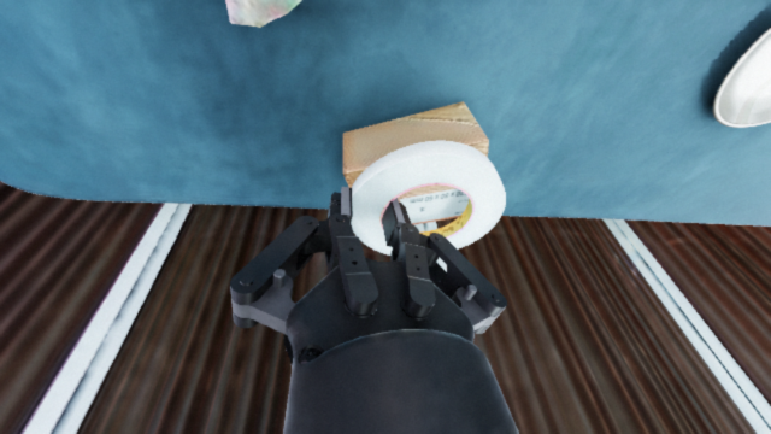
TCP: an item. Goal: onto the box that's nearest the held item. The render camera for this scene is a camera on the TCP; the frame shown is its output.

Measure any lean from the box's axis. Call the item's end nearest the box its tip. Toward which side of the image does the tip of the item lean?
Right
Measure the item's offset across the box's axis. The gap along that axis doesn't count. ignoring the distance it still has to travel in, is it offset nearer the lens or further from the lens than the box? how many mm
nearer the lens, 6.2 mm
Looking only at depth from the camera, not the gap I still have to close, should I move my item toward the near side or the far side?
Toward the far side.
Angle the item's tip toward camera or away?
away
